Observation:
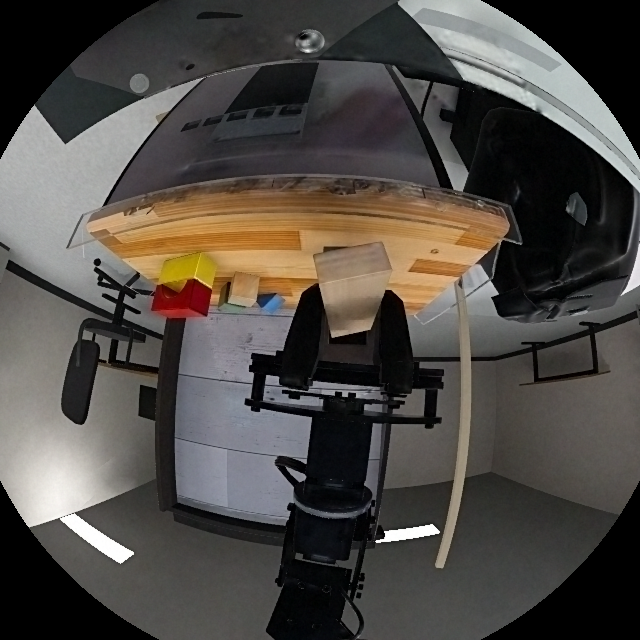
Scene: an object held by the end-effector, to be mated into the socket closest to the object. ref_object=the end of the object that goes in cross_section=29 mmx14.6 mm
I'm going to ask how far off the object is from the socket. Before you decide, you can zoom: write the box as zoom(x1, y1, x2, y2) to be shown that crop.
zoom(280, 230, 420, 370)
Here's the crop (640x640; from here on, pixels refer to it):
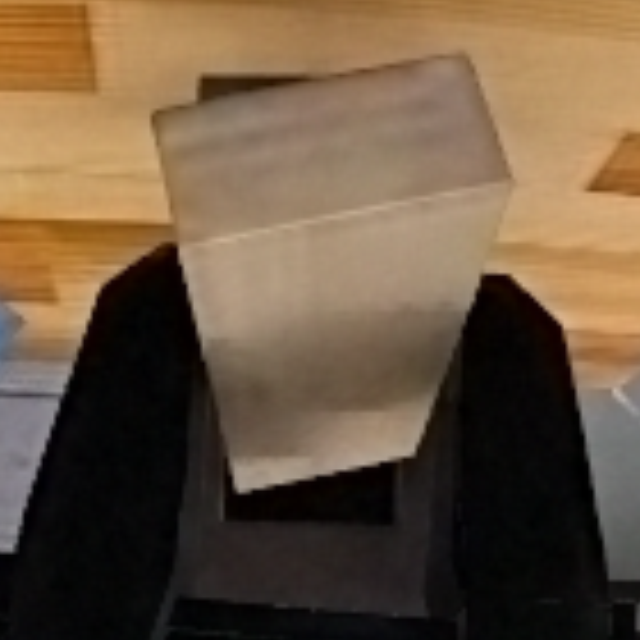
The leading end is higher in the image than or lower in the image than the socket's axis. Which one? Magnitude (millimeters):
5 mm higher
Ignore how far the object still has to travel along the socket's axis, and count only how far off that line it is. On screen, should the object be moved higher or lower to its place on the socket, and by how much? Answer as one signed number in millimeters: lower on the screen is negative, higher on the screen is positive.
-5 mm
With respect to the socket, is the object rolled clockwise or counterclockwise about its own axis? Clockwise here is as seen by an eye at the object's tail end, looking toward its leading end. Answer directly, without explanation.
Counterclockwise
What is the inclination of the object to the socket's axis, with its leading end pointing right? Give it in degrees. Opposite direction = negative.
0
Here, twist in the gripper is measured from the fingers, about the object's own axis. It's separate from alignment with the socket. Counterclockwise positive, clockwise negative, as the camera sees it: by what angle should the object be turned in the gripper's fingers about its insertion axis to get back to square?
-17°
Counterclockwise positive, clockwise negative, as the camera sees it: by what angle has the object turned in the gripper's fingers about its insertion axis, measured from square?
17°
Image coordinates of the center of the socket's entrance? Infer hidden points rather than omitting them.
x=311, y=474
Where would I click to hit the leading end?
x=316, y=432
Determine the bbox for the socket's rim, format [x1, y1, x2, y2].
[217, 425, 403, 524]
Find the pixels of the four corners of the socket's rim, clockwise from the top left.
x=221, y=425, x=403, y=429, x=402, y=524, x=217, y=520
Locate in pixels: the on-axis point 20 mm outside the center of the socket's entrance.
x=314, y=445
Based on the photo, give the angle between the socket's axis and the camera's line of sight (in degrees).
13
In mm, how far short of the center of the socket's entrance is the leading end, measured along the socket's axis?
Hard to tell when looking along the axis: probably 0 to 16 mm. A side view would settle it.
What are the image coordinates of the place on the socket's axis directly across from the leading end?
x=312, y=460
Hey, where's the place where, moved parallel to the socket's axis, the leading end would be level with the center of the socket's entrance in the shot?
x=315, y=447
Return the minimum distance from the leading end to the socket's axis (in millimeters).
5
